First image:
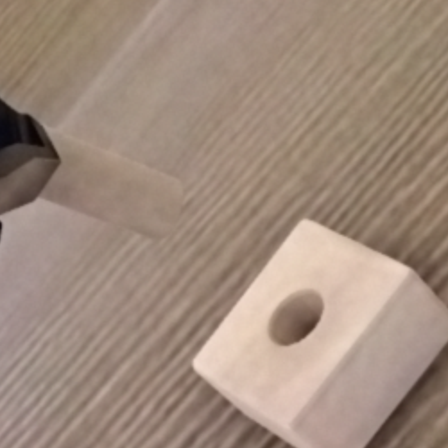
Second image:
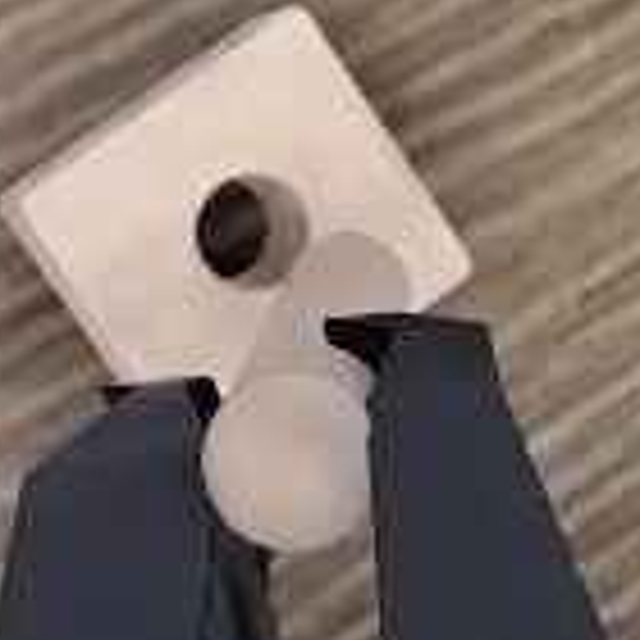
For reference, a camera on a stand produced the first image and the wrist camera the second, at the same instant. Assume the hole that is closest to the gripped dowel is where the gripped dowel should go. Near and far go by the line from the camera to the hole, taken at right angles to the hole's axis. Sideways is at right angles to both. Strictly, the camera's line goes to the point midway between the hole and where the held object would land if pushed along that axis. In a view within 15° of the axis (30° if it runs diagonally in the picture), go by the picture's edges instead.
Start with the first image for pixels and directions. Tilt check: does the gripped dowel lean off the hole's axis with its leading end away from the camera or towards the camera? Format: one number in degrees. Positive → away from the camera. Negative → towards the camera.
-3
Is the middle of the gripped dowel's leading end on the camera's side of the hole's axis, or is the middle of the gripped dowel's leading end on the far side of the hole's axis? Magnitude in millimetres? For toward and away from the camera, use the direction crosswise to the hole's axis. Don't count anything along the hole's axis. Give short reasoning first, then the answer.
The first image: leading end at (166, 210), hole at (294, 315)
The second image: leading end at (348, 293), hole at (253, 231)
Let g be the gap along the axis, d the offset away from the first image's camera, and s the offset downward in the first image
s ≈ 2.0 mm
In the first image it looks 22.8 mm out along the axis: 0.78 g + 0.63 d = 22.8
In the second image it looks 3.7 mm across the axis (down is positive): -0.86 d + 0.52 s = 3.7
Solving: g = 31.7 mm, d = -3.1 mm
Answer: Camera's side, 3.1 mm
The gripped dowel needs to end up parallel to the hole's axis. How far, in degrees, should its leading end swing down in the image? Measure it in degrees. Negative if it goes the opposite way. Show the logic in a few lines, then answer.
Leading end at (166, 210)
10 mm back along its center line: (104, 186)
If it were straight, that would be at (120, 165)
The difference has a component of 25.6 px down in the image
At about 7.5 px/mm, that's 25.6 / 7.5 = 3.4 mm
Its tail end leans asin(3.4 / 10) = 20° that way, so its leading end points up in the image
Answer: 20
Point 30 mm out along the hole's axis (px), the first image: (175, 199)
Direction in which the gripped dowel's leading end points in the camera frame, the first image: [0.81, 0.21, 0.56]
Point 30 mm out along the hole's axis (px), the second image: (347, 240)
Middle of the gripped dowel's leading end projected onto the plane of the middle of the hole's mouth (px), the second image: (248, 275)
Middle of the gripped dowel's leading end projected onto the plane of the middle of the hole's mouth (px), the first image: (294, 334)
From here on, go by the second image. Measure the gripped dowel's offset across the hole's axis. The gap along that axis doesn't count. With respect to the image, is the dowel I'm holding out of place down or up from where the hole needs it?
down
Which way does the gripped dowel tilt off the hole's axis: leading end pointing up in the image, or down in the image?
Up
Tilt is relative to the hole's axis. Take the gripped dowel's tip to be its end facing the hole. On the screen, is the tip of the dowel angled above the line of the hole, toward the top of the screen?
Yes
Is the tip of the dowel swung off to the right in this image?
Yes.
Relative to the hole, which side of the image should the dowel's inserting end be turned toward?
Left
